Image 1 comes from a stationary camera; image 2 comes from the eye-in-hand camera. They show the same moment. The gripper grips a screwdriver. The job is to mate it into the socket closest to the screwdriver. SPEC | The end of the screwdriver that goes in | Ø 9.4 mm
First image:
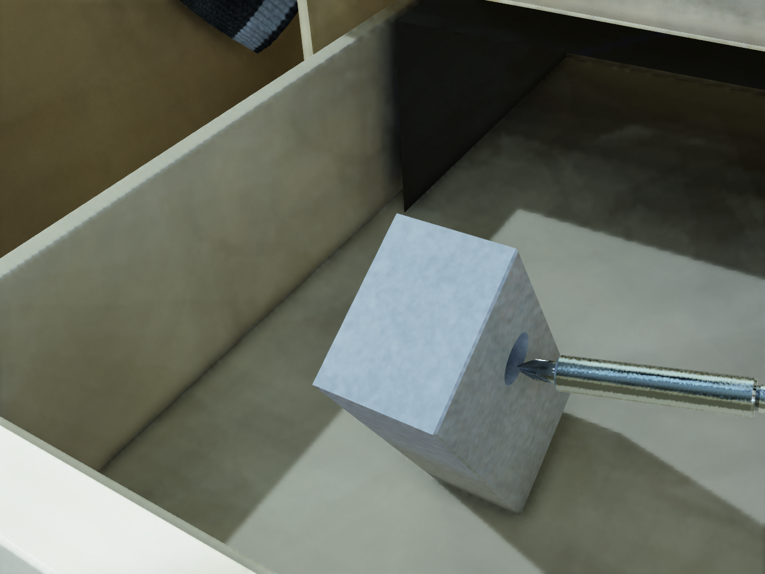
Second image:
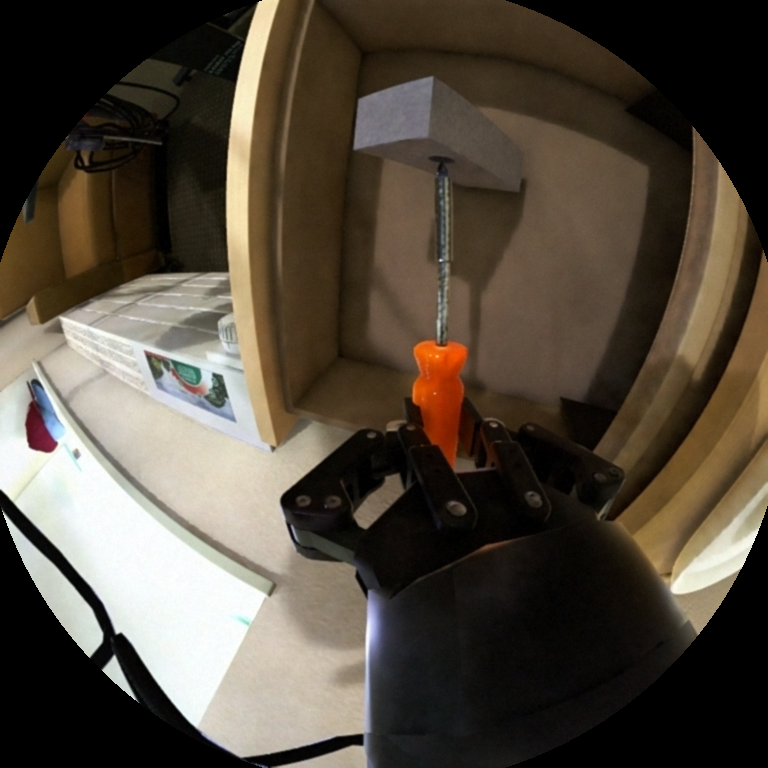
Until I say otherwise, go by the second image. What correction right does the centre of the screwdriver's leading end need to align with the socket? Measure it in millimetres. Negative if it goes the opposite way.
-0.2

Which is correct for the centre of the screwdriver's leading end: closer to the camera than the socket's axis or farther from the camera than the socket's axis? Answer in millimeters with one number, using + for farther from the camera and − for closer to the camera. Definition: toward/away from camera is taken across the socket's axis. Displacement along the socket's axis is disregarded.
2.9

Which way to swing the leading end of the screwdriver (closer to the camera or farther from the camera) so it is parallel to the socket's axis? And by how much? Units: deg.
closer, 10°

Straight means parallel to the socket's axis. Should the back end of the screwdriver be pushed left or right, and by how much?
Left, 7°

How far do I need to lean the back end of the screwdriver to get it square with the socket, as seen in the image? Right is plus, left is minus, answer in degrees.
-7°
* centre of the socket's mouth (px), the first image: [516, 359]
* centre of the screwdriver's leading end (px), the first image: [517, 367]
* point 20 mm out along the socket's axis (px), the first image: [589, 385]
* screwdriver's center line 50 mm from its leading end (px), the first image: [719, 393]
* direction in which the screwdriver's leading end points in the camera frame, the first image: [-0.89, -0.08, 0.45]
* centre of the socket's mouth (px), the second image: [441, 159]
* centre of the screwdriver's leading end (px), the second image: [442, 161]
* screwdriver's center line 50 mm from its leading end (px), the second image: [444, 247]
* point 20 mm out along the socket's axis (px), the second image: [438, 193]
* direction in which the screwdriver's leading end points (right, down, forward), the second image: [-0.01, -0.93, -0.37]
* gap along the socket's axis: 0.3 mm
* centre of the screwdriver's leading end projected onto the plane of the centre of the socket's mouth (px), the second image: [442, 161]
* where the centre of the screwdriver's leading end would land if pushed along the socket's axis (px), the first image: [516, 367]

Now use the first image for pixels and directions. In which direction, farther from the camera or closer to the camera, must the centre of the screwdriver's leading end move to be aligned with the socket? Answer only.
closer

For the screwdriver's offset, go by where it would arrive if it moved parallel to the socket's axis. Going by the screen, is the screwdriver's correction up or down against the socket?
The correction is up on the screen.
